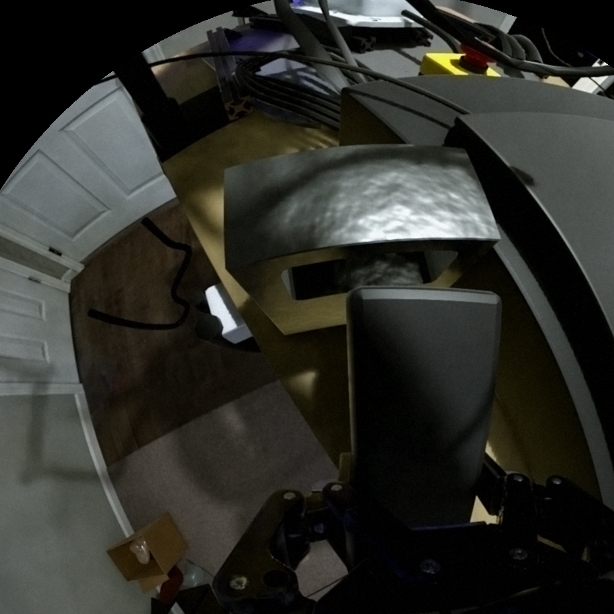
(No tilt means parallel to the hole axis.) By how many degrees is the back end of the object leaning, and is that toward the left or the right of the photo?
11°, toward the left.

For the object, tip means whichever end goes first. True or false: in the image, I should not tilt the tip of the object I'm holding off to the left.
False

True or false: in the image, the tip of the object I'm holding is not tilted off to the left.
True

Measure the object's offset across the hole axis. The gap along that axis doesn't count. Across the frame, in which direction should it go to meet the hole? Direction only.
left

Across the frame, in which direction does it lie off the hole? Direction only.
right

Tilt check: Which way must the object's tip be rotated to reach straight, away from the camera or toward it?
The tip must be rotated 17° away from the camera.

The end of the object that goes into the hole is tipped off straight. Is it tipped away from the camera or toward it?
toward

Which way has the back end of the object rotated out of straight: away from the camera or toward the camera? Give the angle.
Away from the camera, 17°

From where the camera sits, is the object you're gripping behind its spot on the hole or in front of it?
Behind

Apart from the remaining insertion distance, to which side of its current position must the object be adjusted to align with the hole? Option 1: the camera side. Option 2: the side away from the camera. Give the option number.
1
